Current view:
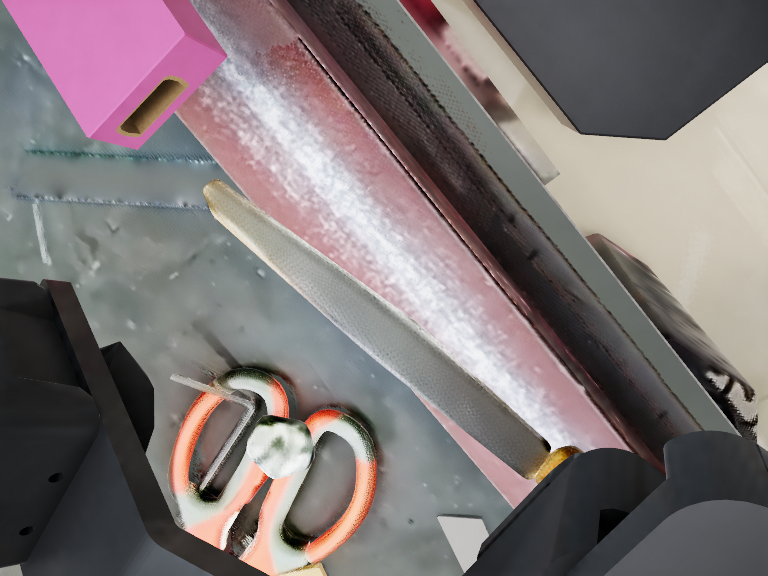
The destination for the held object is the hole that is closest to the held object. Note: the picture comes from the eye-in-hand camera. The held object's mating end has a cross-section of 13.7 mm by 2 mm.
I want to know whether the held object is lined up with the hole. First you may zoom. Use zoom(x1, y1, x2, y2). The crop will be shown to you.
zoom(80, 60, 460, 440)
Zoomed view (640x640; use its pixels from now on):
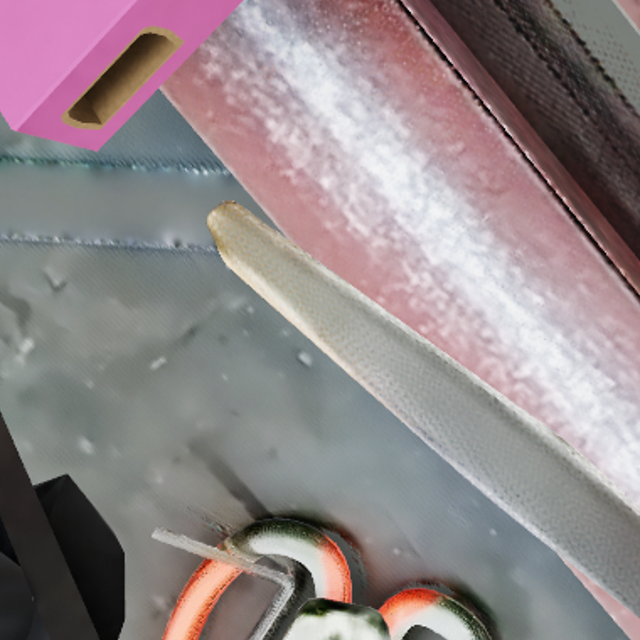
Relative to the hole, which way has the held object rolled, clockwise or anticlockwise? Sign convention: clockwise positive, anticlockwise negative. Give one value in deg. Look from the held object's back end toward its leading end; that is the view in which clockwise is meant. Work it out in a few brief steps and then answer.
Across its leading end, its midline runs from (205, 225) to (214, 196)
Matched to the hole, that would run from (200, 226) to (219, 195)
So it's rolled about 22° anticlockwise
Final answer: -22
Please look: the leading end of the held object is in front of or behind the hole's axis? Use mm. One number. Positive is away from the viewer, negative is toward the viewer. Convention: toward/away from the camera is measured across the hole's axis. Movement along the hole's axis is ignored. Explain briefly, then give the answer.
Leading end at (210, 211), hole at (121, 79)
Gap along the axis ≈ 25.1 mm
Pushed straight in, it lands at (127, 85)
Its miss has a component of 8.0 px away from the viewer
Scale that way ≈ 3.93 px/mm
Offset = 8.0 / 3.93 = 2.0 mm
Final answer: 2.0
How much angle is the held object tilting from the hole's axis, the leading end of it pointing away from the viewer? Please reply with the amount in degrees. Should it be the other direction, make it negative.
1
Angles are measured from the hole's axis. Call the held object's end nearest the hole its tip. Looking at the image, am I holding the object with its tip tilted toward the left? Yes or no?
Yes
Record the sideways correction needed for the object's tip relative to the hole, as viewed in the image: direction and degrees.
Right, 16°
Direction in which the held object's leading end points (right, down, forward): [-0.77, -0.62, 0.17]
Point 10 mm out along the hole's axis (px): (154, 129)
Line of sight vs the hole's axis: 56 degrees
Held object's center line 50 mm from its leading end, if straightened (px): (389, 484)
